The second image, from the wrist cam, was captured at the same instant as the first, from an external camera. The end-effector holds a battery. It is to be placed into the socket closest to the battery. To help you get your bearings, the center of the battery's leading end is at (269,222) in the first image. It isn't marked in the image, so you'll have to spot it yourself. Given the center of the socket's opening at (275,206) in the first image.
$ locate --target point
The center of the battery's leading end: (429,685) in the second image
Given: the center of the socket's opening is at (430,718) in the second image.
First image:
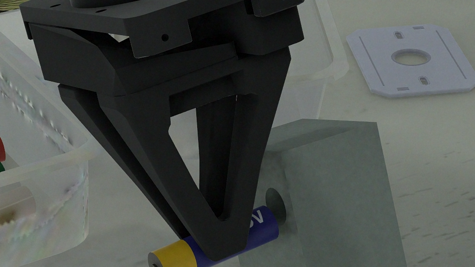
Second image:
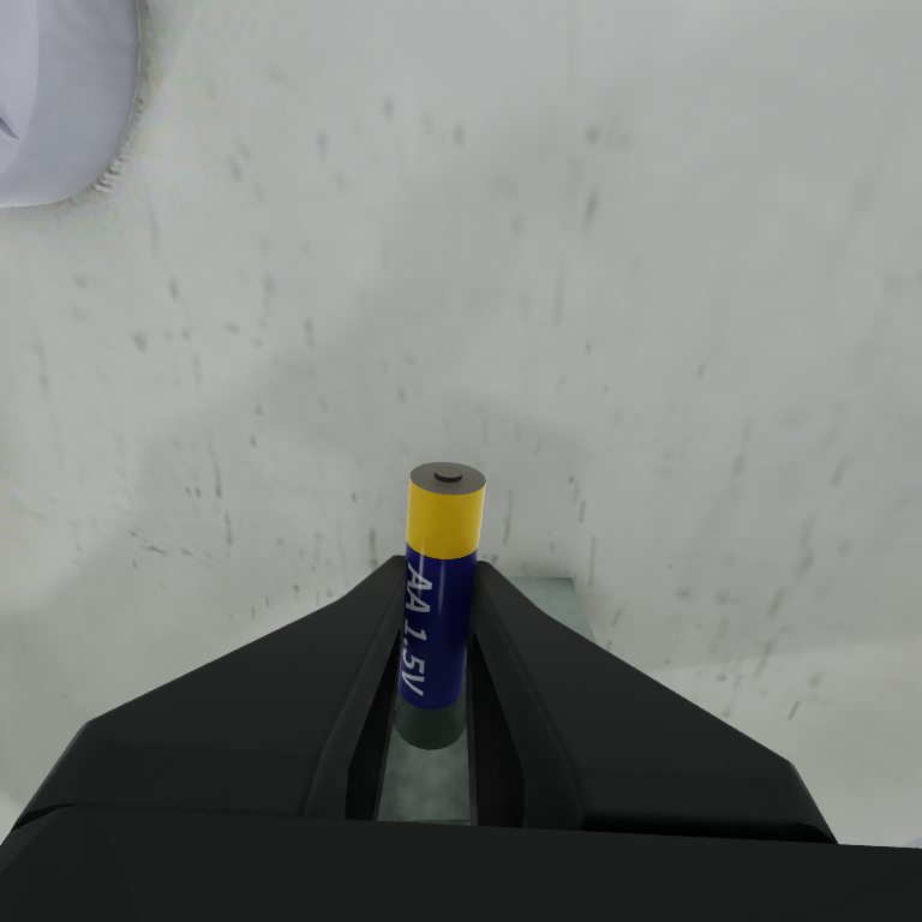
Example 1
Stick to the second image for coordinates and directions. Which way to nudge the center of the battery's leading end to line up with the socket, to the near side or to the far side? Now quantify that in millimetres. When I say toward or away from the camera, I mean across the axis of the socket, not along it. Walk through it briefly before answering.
The second image: leading end at (429,685), socket at (430,718)
The first image: leading end at (269,222), socket at (275,206)
Let g be the gap along the axis, d the offset away from the second image's camera, and s the offset to the right in the second image
s ≈ -0.7 mm
In the second image it looks 6.3 mm out along the axis: 0.64 g + 0.77 d = 6.3
In the first image it looks 4.8 mm across the axis (down is positive): 0.94 d - 0.35 s = 4.8
Solving: g = 4.0 mm, d = 4.8 mm
Answer: near side, 4.8 mm
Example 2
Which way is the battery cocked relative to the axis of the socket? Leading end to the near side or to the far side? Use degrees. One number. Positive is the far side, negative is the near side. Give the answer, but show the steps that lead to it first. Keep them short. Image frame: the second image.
If it were straight, the battery would be seen about 42° from end-on
It's seen about 46° from end-on
Its tail end leans 46 - 42 = 4° to the far side, so its leading end points to the near side
Answer: -4
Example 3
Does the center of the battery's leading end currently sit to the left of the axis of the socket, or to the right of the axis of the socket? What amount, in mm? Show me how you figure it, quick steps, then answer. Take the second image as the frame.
Leading end at (429,685), socket at (430,718)
Gap along the axis ≈ 4.1 mm
Pushed straight in, it lands at (428,699)
Its miss has a component of 3.2 px left
Scale that way ≈ 4.78 px/mm
Offset = 3.2 / 4.78 = 0.7 mm
Answer: left, 0.7 mm
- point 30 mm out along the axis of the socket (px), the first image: (206,229)
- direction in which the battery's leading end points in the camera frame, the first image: [0.84, -0.33, 0.42]
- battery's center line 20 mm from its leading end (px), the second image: (436,607)
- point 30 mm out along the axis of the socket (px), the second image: (441,605)
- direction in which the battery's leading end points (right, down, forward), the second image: [-0.09, 0.91, 0.40]
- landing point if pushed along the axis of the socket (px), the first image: (278,219)
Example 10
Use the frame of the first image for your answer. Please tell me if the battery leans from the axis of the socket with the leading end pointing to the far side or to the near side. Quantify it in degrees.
near side, 1 deg
